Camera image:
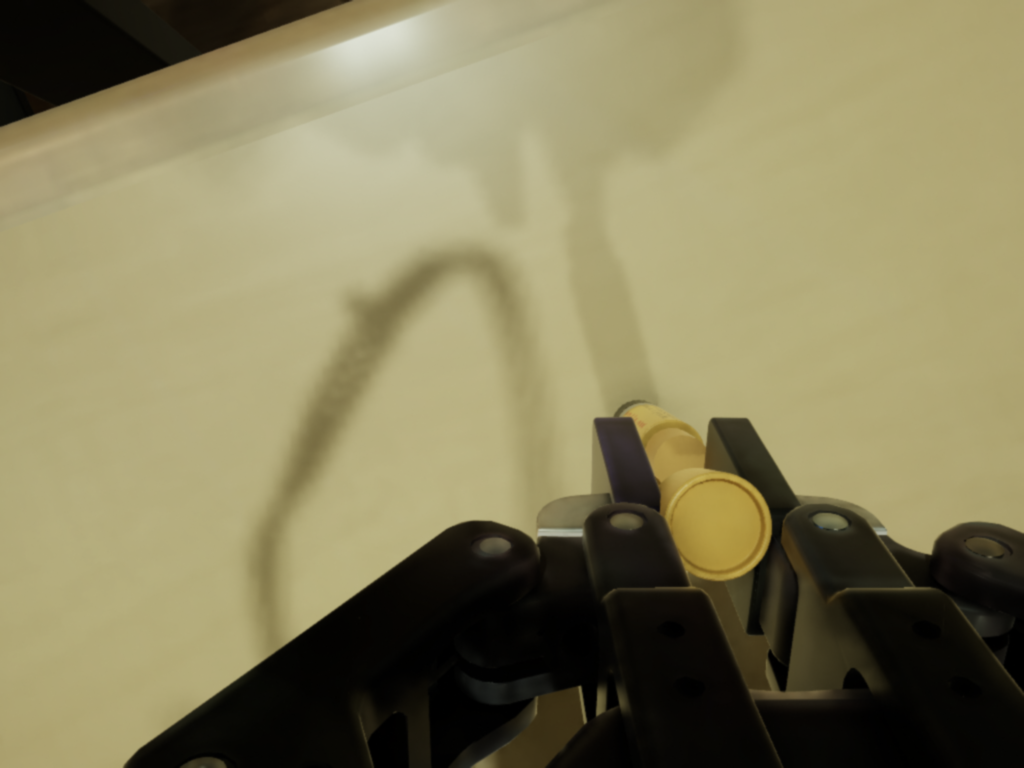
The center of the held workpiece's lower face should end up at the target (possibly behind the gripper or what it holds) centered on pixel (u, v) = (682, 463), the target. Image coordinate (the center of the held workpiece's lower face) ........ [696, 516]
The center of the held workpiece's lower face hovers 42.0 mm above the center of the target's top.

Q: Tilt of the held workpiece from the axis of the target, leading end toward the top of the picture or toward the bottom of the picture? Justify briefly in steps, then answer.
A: Leading end at [696, 516]
10 mm back along its center line: [710, 522]
If it were straight, that would be at [709, 531]
The difference has a component of 8.2 px toward the top of the picture
At about 6.75 px/mm, that's 8.2 / 6.75 = 1.2 mm
Its back end leans asin(1.2 / 10) = 7° that way, so its leading end points toward the bottom of the picture
Answer: down
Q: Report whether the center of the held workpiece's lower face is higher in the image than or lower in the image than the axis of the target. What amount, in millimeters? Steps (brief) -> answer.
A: Leading end at [696, 516], target at [682, 463]
Gap along the axis ≈ 42.0 mm
Pushed straight on, it lands at [654, 472]
Its miss has a component of 8.9 px toward the bottom of the picture
Scale that way ≈ 4.88 px/mm
Offset = 8.9 / 4.88 = 1.8 mm
Answer: 1.8 mm lower
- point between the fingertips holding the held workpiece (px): [666, 466]
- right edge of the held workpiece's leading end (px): [744, 516]
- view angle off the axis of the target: 14°
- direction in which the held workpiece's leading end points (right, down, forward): [-0.01, 0.05, 1.00]
